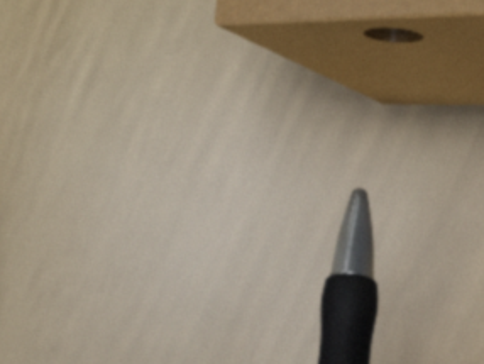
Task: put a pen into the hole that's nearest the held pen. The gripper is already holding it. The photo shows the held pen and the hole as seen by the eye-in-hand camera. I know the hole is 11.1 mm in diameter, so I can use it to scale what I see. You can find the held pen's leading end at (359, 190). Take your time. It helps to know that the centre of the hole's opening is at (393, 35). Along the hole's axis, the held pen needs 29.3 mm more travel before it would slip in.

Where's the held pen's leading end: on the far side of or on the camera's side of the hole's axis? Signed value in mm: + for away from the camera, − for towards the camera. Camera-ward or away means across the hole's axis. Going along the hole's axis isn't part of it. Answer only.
-0.7

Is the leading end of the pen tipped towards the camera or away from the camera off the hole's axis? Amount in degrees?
15° away

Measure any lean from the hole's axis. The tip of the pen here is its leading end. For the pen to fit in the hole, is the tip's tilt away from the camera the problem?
Yes

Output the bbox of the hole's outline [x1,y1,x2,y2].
[363, 27, 423, 42]

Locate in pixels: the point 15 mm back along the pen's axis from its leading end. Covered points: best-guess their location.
(352, 267)

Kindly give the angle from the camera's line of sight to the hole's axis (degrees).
77

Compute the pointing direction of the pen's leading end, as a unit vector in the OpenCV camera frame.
[0.13, -0.95, 0.29]

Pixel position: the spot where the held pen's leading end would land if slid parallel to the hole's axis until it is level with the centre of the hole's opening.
(377, 33)
